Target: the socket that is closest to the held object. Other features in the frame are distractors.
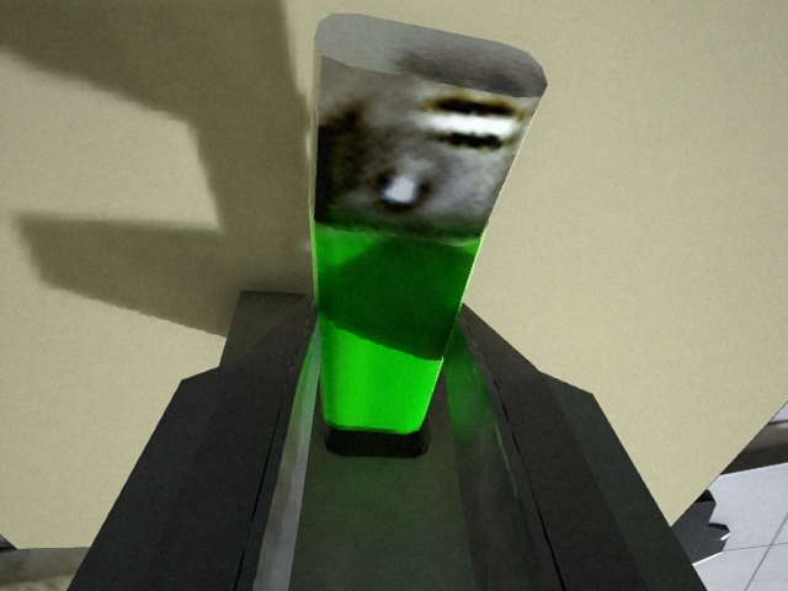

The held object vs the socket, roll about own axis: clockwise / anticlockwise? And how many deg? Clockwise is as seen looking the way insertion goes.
clockwise, 3.1°
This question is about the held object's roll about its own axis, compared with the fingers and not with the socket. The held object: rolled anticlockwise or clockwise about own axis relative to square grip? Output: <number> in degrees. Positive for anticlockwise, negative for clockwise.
-1.7
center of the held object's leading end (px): (373, 406)
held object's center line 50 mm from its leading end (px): (396, 255)
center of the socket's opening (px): (377, 429)
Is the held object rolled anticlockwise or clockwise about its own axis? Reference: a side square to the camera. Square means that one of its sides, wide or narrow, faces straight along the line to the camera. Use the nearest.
anticlockwise
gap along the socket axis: 7.5 mm
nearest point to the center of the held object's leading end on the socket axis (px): (380, 410)
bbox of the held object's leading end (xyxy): [322, 381, 423, 433]
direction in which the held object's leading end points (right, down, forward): [-0.10, 0.63, 0.77]
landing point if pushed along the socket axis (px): (370, 425)
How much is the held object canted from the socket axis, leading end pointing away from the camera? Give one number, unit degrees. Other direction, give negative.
9.9
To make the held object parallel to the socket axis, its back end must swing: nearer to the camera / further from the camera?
further
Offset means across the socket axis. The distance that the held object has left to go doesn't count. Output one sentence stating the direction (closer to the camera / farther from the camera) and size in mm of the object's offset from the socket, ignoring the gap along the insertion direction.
The object is 0.7 mm farther from the camera.
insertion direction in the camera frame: [-0.11, 0.75, 0.65]
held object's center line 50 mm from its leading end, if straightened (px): (400, 220)
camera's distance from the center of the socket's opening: 12.0 cm
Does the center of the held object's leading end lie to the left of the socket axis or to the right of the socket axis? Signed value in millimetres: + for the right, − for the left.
-1.7
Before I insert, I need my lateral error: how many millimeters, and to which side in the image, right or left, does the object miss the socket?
1.7 mm, left
